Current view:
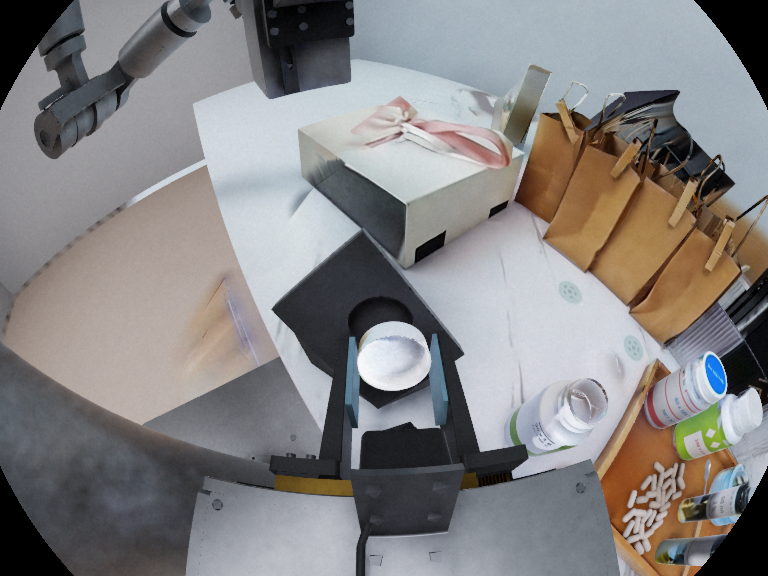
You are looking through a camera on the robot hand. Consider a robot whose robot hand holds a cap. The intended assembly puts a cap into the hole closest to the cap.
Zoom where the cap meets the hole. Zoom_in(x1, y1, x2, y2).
zoom_in(320, 240, 480, 400)
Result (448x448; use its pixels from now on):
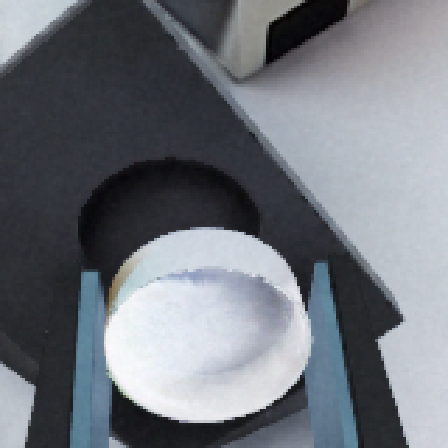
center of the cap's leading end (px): (203, 305)
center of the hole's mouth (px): (169, 245)
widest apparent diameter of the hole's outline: 189 px
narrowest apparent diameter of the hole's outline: 166 px
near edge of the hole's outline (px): (163, 158)
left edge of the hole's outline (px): (75, 251)
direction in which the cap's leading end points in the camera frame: [-0.02, -0.45, 0.89]
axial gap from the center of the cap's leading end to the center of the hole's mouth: 15 mm
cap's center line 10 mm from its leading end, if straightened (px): (206, 333)
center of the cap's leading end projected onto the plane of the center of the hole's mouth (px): (200, 269)
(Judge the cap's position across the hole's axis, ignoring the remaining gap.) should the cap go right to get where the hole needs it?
no
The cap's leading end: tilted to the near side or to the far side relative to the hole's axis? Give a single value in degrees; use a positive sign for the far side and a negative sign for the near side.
-6.3
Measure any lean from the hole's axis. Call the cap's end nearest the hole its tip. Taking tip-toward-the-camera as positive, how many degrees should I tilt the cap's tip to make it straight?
-6.3 degrees
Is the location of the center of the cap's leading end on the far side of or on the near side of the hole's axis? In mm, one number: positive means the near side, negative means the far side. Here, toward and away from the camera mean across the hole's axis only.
-6
